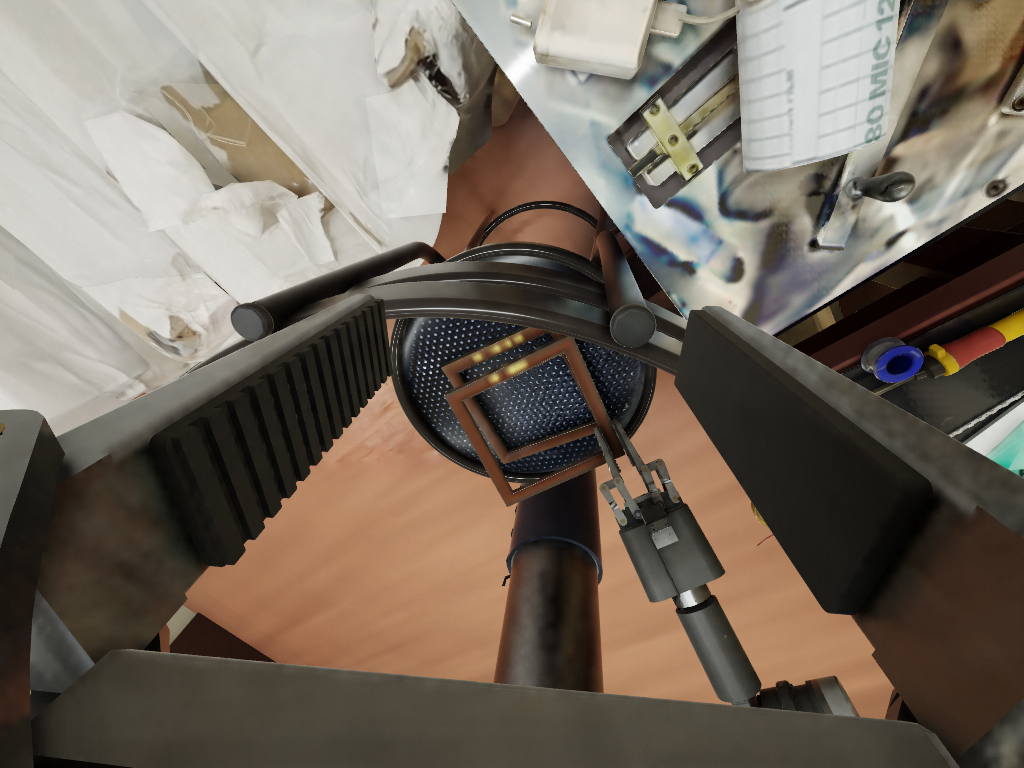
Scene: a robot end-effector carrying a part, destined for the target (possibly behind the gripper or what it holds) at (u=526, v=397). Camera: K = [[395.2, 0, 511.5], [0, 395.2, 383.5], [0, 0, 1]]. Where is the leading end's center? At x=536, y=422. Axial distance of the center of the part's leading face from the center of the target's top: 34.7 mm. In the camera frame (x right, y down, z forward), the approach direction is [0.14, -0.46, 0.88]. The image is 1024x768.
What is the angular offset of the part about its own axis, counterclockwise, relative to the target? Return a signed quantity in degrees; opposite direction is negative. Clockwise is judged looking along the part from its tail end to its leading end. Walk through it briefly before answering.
Across its leading end, its midline runs from x=477, y=449 to x=597, y=393
Matched to the target, that would run from x=478, y=450 to x=596, y=392
So it's rolled about 2° clockwise
Answer: -2

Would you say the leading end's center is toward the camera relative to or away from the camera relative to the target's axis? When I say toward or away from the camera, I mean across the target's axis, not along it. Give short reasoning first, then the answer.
Leading end at x=536, y=422, target at x=526, y=397
Gap along the axis ≈ 34.7 mm
Pushed straight on, it lands at x=538, y=408
Its miss has a component of 8.3 px away from the camera
Scale that way ≈ 0.61 px/mm
Offset = 8.3 / 0.61 = 13.6 mm
Answer: away

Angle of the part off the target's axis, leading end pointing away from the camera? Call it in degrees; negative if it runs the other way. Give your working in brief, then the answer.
Leading end at x=536, y=422
10 mm back along its center line: x=537, y=424
If it were straight, that would be at x=536, y=426
The difference has a component of 1.4 px toward the camera
At about 0.64 px/mm, that's 1.4 / 0.64 = 2.2 mm
Its tail end leans asin(2.2 / 10) = 13° that way, so its leading end points away from the camera
Answer: 13

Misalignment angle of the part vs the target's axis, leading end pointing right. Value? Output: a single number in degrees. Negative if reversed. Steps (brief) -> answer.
Leading end at x=536, y=422
10 mm back along its center line: x=537, y=424
If it were straight, that would be at x=536, y=426
The difference has a component of 1.1 px right
At about 0.77 px/mm, that's 1.1 / 0.77 = 1.4 mm
Its tail end leans asin(1.4 / 10) = 8° that way, so its leading end points left
Answer: -8
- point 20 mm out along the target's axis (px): x=525, y=405
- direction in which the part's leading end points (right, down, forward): [-0.03, -0.27, 0.96]
